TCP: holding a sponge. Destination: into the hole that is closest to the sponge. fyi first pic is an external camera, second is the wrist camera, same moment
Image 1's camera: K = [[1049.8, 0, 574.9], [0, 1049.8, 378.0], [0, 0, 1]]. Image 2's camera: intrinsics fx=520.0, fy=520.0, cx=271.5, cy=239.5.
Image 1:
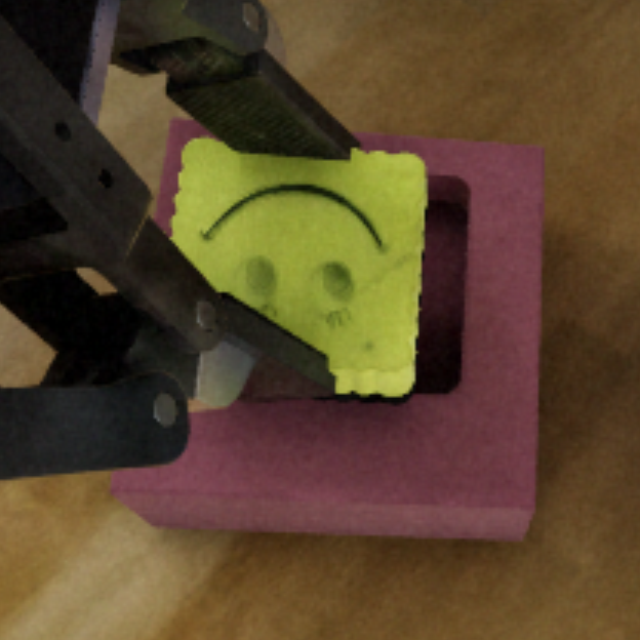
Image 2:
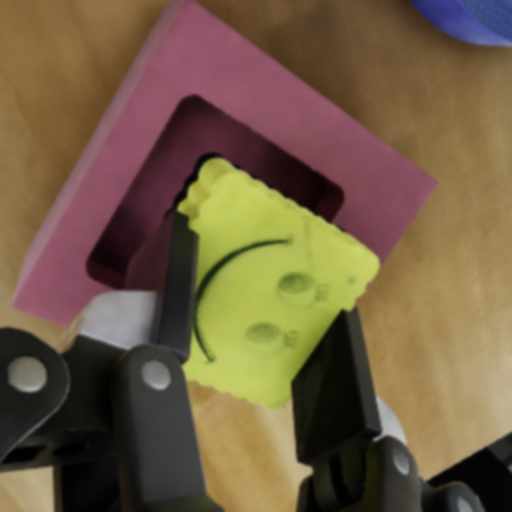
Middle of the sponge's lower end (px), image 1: [307, 293]
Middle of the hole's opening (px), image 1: [343, 274]
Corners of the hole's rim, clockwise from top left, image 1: [233, 159], [471, 177], [459, 396], [202, 382]
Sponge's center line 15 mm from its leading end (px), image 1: [298, 265]
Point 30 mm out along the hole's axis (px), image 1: [331, 212]
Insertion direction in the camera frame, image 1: [-0.12, 0.33, 0.94]
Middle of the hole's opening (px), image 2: [222, 231]
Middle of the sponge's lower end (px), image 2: [234, 268]
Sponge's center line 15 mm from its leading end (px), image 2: [249, 293]
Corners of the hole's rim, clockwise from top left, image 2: [187, 86], [350, 193], [250, 345], [78, 274]
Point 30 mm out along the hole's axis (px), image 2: [252, 275]
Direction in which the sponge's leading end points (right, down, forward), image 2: [-0.32, -0.36, 0.88]
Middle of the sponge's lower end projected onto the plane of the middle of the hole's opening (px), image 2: [230, 262]
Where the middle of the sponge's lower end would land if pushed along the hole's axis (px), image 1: [309, 301]

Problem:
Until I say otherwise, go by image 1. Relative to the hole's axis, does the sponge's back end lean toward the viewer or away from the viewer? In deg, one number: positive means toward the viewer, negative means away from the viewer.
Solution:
0

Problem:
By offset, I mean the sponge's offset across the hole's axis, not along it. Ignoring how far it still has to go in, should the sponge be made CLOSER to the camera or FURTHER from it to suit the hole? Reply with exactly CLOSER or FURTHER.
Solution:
FURTHER

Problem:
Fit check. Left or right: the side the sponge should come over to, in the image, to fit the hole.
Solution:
Right

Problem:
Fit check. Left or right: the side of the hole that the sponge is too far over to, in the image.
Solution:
Left

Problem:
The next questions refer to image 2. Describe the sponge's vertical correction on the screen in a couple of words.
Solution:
Move it up
